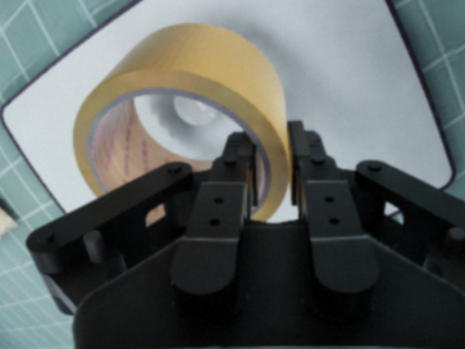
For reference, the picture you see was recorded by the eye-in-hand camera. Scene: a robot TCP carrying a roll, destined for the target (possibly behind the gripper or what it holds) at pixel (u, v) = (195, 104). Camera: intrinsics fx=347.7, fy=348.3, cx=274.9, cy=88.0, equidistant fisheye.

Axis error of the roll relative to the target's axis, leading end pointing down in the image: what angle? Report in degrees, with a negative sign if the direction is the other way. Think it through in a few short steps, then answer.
Leading end at [198, 106]
30 mm back along its center line: [186, 138]
If it were straight, that would be at [184, 127]
The difference has a component of 11.0 px down in the image
At about 1.96 px/mm, that's 11.0 / 1.96 = 5.6 mm
Its rear end leans asin(5.6 / 30) = 11° that way, so its leading end points up in the image
Answer: -11
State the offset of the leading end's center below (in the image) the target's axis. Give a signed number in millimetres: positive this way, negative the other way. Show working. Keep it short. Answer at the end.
Leading end at [198, 106], target at [195, 104]
Gap along the axis ≈ 18.3 mm
Pushed straight on, it lands at [204, 96]
Its miss has a component of 8.4 px up in the image
Scale that way ≈ 1.59 px/mm
Offset = 8.4 / 1.59 = 5.3 mm
Answer: -5.3
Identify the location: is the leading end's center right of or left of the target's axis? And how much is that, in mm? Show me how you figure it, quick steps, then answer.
Leading end at [198, 106], target at [195, 104]
Gap along the axis ≈ 18.3 mm
Pushed straight on, it lands at [204, 96]
Its miss has a component of 9.7 px right
Scale that way ≈ 1.62 px/mm
Offset = 9.7 / 1.62 = 6.0 mm
Answer: Right, 6.0 mm
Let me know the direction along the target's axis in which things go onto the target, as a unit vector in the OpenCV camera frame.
[0.00, -0.28, 0.96]
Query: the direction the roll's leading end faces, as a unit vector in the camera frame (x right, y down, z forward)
[-0.01, -0.45, 0.89]
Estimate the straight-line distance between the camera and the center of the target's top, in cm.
21.2 cm
